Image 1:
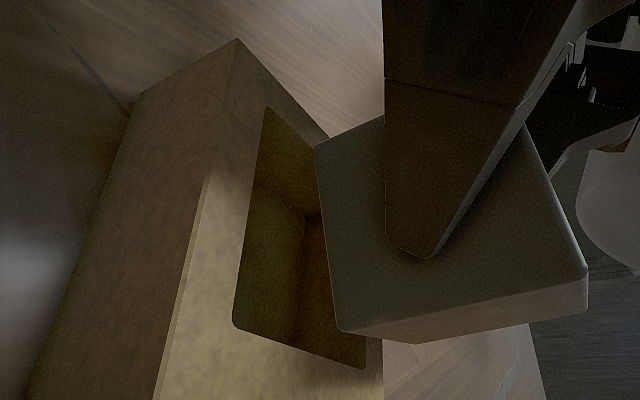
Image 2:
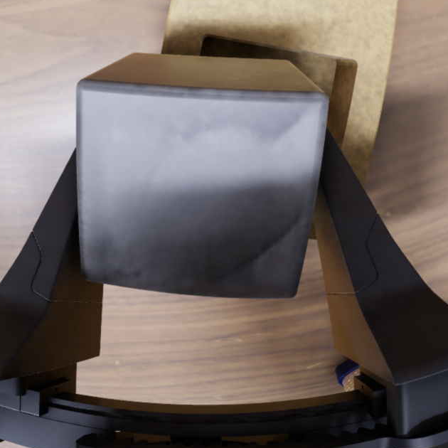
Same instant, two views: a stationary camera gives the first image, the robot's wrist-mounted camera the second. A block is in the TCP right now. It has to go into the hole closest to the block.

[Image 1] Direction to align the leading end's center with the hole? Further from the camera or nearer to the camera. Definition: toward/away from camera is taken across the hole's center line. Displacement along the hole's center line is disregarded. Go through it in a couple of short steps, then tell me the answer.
Image 1: leading end at (364, 252), hole at (318, 244)
Image 2: leading end at (205, 133), hole at (267, 127)
Let g be the gap along the axis, d the offset away from image 1's camera, and s the offset downward in image 1
s ≈ 4.8 mm
In image 1 it looks 13.7 mm out along the axis: 0.86 g + 0.51 d - 0.01 s = 13.7
In image 2 it looks -18.1 mm across the axis (right is positive): -0.94 d + 0.33 s = -18.1
Solving: g = 3.6 mm, d = 20.9 mm
Answer: Nearer
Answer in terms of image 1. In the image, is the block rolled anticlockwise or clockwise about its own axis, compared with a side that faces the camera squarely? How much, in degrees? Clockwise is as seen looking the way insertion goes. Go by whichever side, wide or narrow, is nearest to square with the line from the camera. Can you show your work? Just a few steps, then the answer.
Across its leading end, its midline runs from (351, 179) to (380, 340)
Square to the camera, that would run from (339, 172) to (391, 336)
So it's rolled about 21° clockwise
Answer: 21° clockwise
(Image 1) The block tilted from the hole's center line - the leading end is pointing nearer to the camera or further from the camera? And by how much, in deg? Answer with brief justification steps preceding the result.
If it were straight, the block would be seen about 66° from end-on
It's seen about 69° from end-on
Its back end leans 69 - 66 = 3° further from the camera, so its leading end points nearer to the camera
Answer: 3° nearer
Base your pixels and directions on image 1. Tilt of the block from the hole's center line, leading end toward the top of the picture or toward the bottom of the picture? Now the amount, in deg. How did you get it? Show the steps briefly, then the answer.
Leading end at (364, 252)
50 mm back along its center line: (533, 199)
If it were straight, that would be at (539, 219)
The difference has a component of 20.2 px toward the top of the picture
At about 3.88 px/mm, that's 20.2 / 3.88 = 5.2 mm
Its back end leans asin(5.2 / 50) = 6° that way, so its leading end points toward the bottom of the picture
Answer: 6° down
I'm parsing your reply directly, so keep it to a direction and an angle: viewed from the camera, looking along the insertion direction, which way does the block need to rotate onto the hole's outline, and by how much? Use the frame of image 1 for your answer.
clockwise 8°
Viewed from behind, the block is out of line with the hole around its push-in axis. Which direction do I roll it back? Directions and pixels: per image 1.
Clockwise
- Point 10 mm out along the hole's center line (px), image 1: (350, 237)
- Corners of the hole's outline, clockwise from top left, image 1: (265, 102), (365, 201), (365, 371), (229, 326)
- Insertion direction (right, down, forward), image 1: [-0.84, 0.23, 0.48]
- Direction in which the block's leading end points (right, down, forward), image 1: [-0.85, 0.33, 0.41]
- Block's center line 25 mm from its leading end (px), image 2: (201, 160)
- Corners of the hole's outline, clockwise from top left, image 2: (201, 32), (358, 60), (324, 212), (171, 189)
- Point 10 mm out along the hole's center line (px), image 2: (271, 133)
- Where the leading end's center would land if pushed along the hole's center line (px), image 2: (206, 131)
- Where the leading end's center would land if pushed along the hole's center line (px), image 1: (354, 254)
